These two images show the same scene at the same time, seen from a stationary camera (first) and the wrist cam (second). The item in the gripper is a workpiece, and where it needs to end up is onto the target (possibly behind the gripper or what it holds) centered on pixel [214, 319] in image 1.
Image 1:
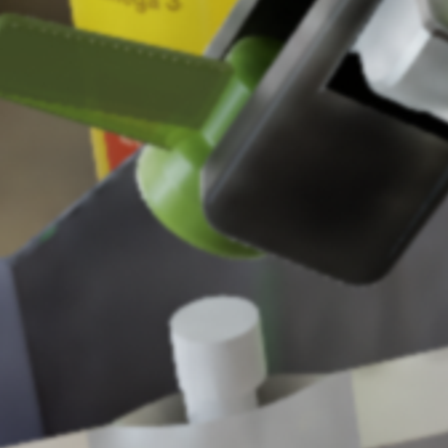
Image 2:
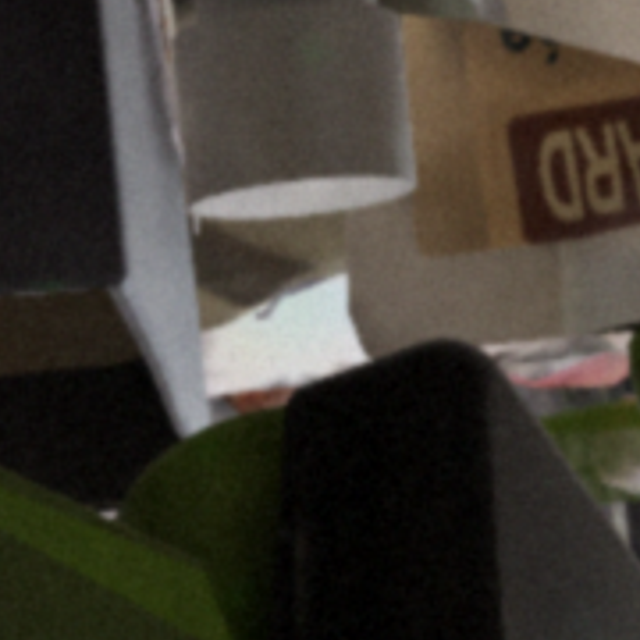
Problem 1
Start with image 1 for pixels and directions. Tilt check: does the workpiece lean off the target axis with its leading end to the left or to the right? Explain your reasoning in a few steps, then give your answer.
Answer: Leading end at (204, 213)
10 mm back along its center line: (246, 144)
If it were straight, that would be at (192, 129)
The difference has a component of 50.9 px to the right
At about 9.54 px/mm, that's 50.9 / 9.54 = 5.3 mm
Its back end leans asin(5.3 / 10) = 32° that way, so its leading end points to the left
=> Left
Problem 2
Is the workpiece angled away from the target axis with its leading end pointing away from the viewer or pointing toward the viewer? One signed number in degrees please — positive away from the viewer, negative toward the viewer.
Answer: 13
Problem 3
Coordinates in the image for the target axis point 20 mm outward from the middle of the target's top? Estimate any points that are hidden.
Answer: (191, 155)
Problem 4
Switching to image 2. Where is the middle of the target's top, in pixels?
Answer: (303, 199)
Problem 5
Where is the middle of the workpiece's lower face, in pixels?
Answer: (324, 500)
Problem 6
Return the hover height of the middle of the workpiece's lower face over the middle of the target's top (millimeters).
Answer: 13.0
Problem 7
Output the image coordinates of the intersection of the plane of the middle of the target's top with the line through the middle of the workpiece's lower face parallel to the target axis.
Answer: (296, 198)
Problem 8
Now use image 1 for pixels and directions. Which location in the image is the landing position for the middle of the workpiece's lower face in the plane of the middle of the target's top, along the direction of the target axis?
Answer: (219, 317)
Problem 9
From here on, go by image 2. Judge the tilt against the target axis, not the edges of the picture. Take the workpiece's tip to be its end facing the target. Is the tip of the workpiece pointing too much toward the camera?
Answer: No
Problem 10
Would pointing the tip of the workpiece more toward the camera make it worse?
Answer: No
